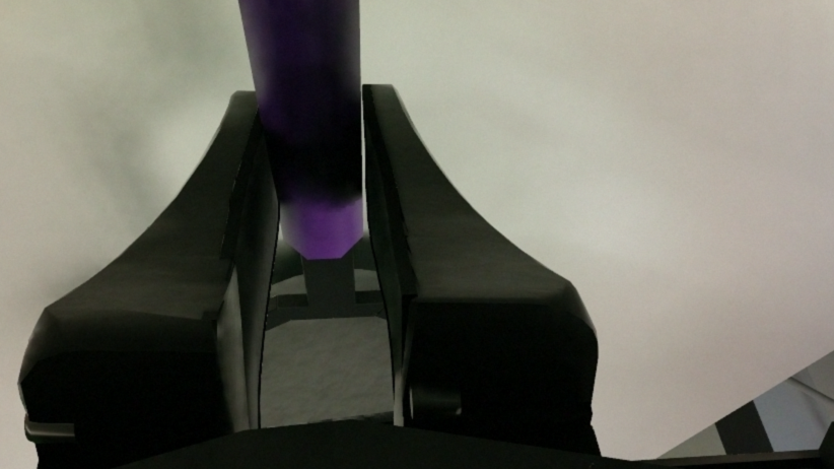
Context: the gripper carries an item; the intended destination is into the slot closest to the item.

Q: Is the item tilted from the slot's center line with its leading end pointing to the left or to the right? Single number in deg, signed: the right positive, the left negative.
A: 1
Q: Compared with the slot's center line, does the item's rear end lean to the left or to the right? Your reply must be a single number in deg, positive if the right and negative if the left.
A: -1
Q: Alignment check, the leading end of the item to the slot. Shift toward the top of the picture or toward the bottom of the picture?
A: Down
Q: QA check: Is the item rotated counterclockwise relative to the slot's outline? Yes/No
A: No
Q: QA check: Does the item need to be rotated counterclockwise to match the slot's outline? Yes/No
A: Yes
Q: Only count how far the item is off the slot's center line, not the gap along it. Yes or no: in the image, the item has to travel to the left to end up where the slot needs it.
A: No
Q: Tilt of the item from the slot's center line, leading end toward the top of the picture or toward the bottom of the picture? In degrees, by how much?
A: 1° down
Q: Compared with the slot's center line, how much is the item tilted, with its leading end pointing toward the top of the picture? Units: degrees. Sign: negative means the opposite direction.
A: -1
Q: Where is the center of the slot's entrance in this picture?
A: (346, 428)
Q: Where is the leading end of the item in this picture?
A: (340, 385)
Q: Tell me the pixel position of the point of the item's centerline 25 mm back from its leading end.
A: (337, 361)
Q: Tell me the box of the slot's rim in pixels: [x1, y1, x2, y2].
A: [232, 403, 459, 454]
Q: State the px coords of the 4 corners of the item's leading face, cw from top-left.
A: (233, 385), (446, 374), (447, 386), (233, 397)
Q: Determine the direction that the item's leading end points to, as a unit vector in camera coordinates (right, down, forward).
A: [-0.01, 0.39, 0.92]
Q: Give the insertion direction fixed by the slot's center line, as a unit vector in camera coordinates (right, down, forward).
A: [-0.02, 0.37, 0.93]
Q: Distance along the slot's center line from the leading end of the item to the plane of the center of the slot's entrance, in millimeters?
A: Unclear when looking along the axis: roughly 0 to 27 mm. A side view would help.
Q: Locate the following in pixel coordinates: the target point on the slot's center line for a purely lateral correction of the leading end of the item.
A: (345, 424)
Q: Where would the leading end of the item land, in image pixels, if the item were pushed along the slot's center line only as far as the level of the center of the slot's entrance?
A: (340, 390)
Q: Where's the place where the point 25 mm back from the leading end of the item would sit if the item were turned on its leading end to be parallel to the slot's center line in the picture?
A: (338, 362)
